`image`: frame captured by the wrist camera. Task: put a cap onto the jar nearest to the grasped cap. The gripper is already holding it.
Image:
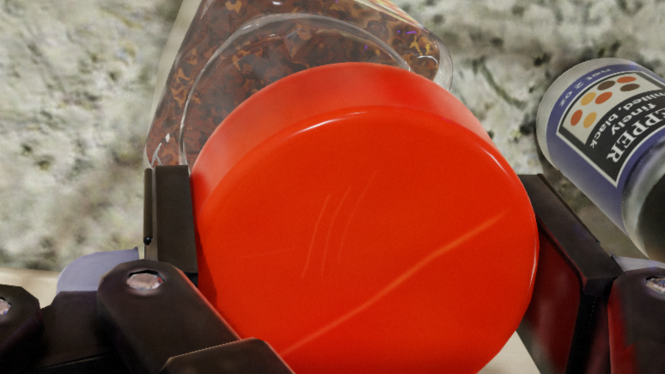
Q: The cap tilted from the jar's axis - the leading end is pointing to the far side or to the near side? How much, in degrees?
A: Near side, 5°
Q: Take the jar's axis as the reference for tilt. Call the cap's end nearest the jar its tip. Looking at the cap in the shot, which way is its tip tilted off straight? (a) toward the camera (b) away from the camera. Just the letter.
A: a
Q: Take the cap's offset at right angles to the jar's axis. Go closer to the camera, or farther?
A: Closer.
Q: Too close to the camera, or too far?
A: Too far.
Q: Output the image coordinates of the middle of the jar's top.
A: (313, 170)
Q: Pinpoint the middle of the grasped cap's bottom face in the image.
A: (342, 215)
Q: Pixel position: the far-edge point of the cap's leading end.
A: (384, 342)
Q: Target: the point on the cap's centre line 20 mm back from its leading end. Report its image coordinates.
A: (362, 272)
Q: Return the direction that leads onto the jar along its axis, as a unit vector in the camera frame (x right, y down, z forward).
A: [-0.02, -0.34, 0.94]
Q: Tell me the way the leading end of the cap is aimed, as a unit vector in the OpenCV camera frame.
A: [-0.05, -0.42, 0.91]
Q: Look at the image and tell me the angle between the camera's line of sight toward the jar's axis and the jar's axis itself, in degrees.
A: 20°
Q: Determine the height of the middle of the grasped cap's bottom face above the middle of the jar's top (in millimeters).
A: 15.7 mm
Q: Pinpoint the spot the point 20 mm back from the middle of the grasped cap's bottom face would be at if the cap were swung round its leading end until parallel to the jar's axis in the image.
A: (358, 262)
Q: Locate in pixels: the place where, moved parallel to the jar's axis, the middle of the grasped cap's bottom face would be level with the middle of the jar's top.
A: (331, 185)
